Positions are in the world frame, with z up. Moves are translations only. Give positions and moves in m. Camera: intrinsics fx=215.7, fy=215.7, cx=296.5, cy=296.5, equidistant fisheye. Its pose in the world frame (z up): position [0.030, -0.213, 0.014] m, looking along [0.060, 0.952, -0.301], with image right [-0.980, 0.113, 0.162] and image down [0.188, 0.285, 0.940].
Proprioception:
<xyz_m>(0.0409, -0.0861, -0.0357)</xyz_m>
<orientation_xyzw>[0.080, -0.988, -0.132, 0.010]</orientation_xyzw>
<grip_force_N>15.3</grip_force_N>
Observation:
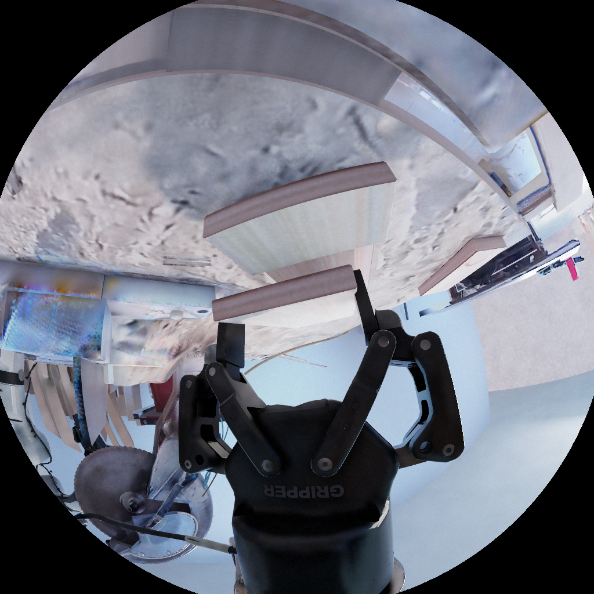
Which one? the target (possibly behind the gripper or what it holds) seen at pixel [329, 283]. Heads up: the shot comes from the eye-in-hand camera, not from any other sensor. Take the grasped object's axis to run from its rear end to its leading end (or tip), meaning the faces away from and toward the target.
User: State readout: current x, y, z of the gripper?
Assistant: (0.0409, -0.0861, -0.0357)

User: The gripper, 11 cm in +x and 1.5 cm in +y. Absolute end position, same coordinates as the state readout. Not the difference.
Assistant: (0.1509, -0.0711, -0.0357)
